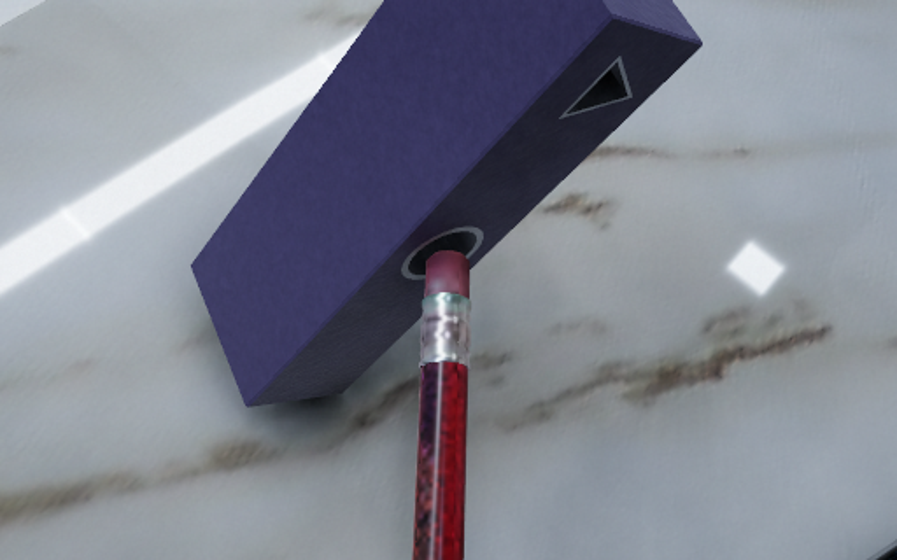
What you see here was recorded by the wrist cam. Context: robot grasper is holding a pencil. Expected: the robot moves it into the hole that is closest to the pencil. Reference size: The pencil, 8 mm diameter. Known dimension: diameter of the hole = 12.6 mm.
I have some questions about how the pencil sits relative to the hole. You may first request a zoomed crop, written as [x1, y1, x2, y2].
[340, 190, 620, 470]
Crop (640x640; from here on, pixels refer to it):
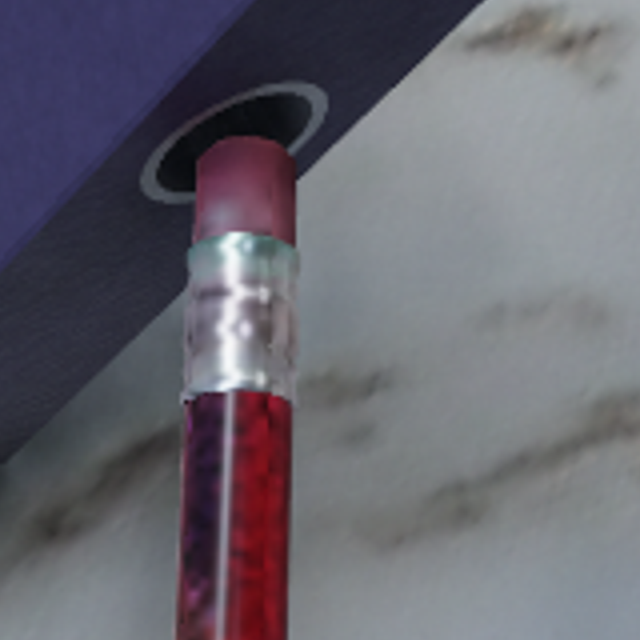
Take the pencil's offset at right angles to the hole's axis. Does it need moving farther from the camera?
Yes.
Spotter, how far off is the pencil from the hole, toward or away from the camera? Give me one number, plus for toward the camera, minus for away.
+2 mm
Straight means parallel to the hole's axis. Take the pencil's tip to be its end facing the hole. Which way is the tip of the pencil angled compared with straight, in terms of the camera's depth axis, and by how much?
Away from the camera, 6°
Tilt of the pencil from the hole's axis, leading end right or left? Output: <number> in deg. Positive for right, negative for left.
+26
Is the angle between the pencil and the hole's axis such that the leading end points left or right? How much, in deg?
right, 26 degrees
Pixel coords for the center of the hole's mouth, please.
(235, 144)
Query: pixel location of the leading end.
(247, 153)
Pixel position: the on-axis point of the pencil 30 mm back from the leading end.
(233, 560)
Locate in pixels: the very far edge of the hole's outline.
(250, 174)
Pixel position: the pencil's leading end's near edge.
(238, 131)
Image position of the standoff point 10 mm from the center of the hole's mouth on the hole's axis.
(294, 257)
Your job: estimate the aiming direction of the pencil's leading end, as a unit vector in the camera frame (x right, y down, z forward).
[0.03, -0.91, 0.42]
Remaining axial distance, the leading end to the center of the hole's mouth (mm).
2 mm
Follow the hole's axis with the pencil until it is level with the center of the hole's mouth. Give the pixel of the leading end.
(235, 130)
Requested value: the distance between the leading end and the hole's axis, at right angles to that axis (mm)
2 mm
